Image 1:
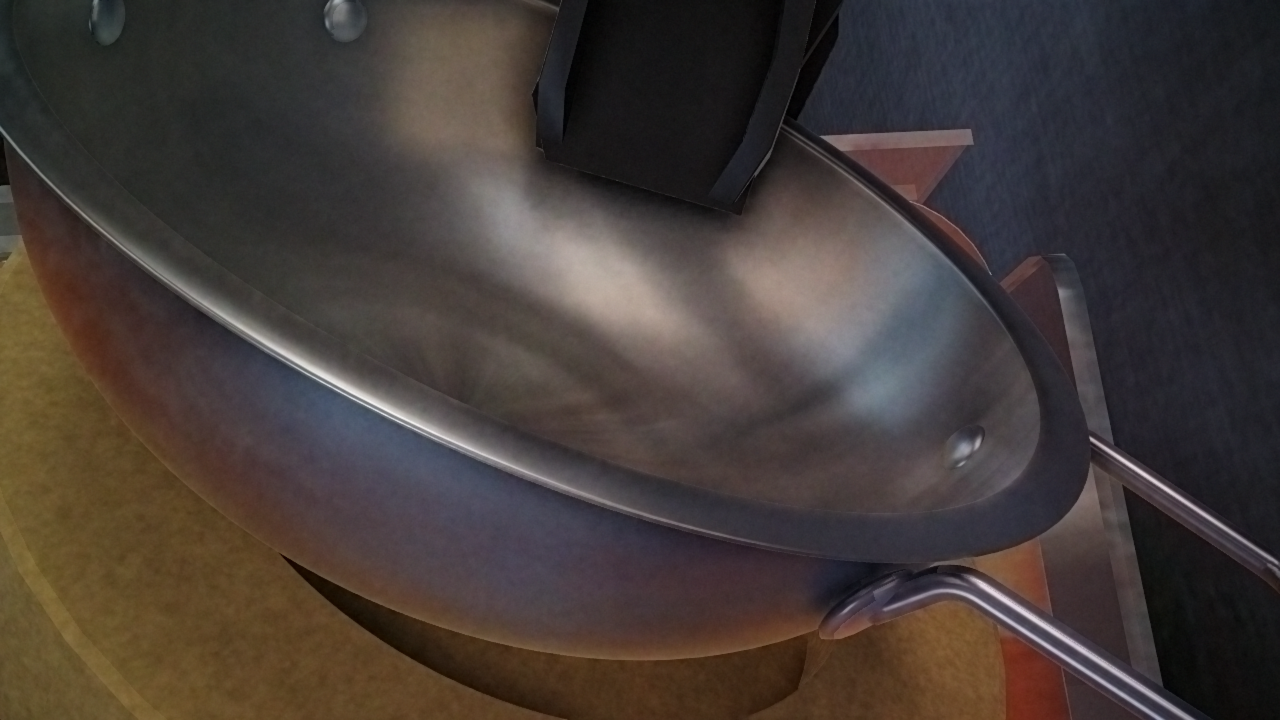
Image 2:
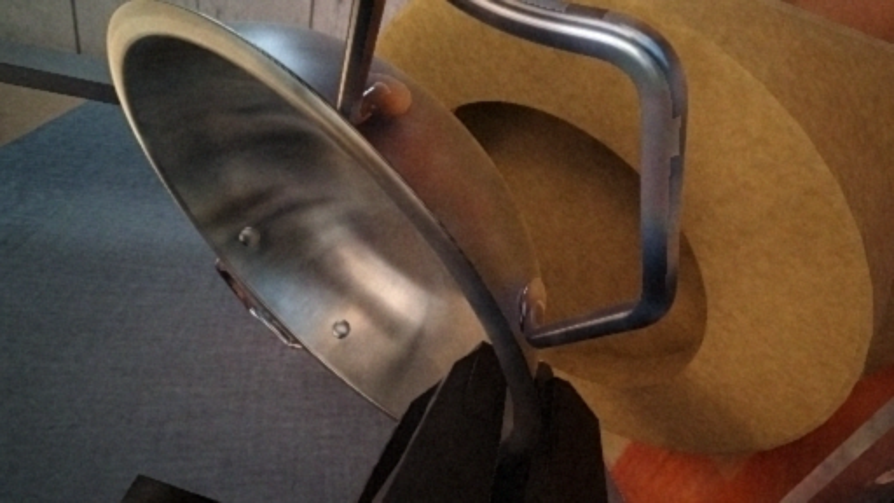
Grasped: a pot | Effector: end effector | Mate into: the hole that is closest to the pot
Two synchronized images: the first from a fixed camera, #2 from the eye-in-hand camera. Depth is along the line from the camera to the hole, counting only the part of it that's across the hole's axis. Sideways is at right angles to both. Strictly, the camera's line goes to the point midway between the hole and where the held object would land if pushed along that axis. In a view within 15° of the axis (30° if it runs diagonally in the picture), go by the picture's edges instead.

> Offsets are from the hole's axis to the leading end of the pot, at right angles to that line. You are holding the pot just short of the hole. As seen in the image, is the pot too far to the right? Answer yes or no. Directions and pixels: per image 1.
No
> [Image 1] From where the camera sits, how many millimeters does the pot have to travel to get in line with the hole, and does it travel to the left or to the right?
9.6 mm, to the right
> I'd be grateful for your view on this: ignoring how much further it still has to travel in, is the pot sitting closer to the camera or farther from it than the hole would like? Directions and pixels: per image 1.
closer
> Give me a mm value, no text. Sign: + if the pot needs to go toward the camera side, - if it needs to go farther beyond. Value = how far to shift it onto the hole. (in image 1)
-28.3
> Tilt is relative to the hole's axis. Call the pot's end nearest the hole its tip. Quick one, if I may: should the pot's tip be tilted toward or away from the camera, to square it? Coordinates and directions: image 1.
Away
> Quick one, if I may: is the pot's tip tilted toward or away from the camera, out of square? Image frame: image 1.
Toward
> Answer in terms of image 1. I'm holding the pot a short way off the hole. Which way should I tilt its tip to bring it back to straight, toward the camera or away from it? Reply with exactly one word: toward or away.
away
